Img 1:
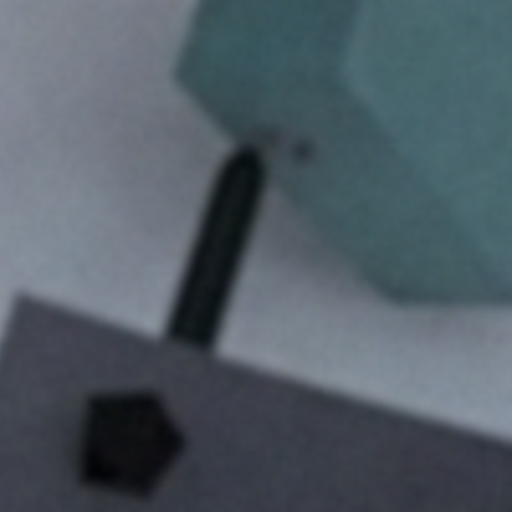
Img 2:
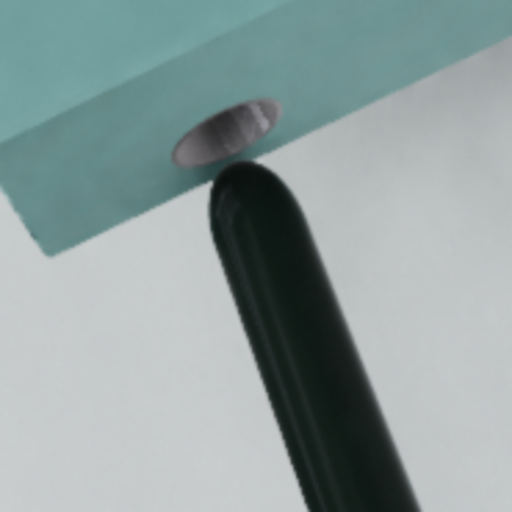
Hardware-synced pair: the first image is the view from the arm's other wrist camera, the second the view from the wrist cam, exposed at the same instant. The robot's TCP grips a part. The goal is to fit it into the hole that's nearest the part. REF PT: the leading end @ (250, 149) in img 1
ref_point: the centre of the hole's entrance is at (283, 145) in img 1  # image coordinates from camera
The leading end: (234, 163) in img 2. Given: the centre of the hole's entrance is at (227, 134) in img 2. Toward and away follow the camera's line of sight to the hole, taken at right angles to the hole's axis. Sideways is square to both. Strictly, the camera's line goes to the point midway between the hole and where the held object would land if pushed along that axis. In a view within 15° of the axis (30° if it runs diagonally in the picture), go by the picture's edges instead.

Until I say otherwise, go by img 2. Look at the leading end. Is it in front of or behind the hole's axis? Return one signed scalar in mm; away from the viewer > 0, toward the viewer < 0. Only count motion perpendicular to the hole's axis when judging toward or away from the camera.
5.0

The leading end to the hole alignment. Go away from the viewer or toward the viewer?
Toward

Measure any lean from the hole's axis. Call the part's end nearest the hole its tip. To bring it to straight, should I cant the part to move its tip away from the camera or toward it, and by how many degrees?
Tip toward the camera, 5°
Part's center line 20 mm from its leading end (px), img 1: (212, 266)
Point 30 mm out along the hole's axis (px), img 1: (228, 343)
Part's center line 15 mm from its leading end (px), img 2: (298, 334)
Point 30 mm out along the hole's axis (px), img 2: (429, 496)
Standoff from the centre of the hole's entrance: 0.6 mm
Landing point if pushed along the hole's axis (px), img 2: (230, 157)
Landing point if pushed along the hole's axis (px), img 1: (251, 145)
